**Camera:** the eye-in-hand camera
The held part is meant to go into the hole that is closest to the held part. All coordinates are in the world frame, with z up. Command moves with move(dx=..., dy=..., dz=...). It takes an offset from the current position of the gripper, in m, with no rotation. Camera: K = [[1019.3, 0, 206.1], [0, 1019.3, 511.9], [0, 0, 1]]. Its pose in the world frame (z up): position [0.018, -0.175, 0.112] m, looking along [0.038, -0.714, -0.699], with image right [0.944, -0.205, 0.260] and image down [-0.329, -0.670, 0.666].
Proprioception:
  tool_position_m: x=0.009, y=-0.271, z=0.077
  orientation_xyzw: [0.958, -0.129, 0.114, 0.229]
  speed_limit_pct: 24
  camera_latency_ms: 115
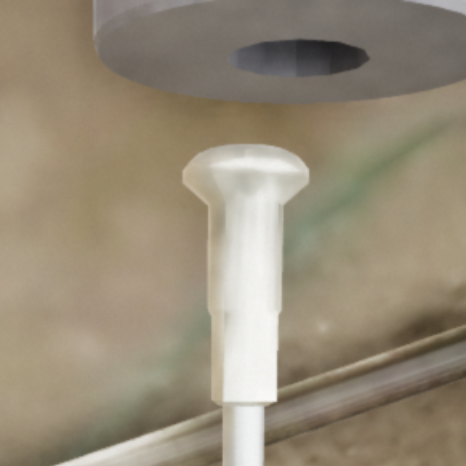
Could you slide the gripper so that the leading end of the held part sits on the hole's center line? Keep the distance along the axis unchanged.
move(dx=0.004, dy=-0.003, dz=-0.001)
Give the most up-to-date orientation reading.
[0.958, -0.129, 0.114, 0.229]
